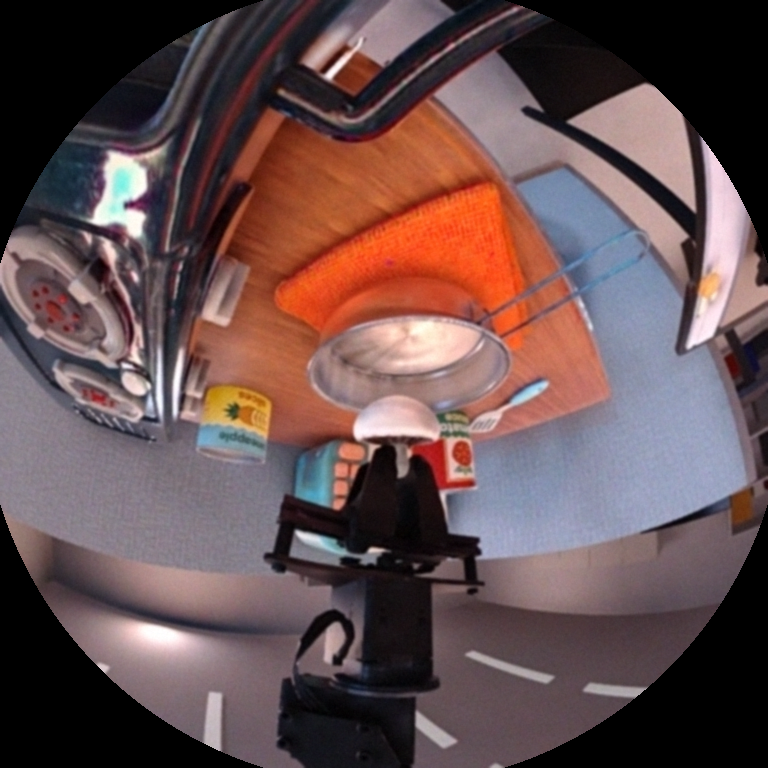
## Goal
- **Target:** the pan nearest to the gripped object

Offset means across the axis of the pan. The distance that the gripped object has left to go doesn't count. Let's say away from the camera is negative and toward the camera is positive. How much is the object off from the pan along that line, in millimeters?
-16 mm
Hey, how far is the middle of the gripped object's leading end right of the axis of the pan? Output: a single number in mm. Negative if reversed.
-6
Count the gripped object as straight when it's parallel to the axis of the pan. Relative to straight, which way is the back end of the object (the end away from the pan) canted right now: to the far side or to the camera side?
Far side
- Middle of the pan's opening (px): (408, 382)
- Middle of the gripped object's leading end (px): (397, 396)
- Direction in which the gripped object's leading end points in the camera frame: [0.02, -0.94, 0.33]
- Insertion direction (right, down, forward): [-0.02, -0.90, 0.44]
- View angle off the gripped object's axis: 73°
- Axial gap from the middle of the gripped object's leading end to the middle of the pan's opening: 0 mm
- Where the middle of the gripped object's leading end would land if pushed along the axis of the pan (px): (397, 396)
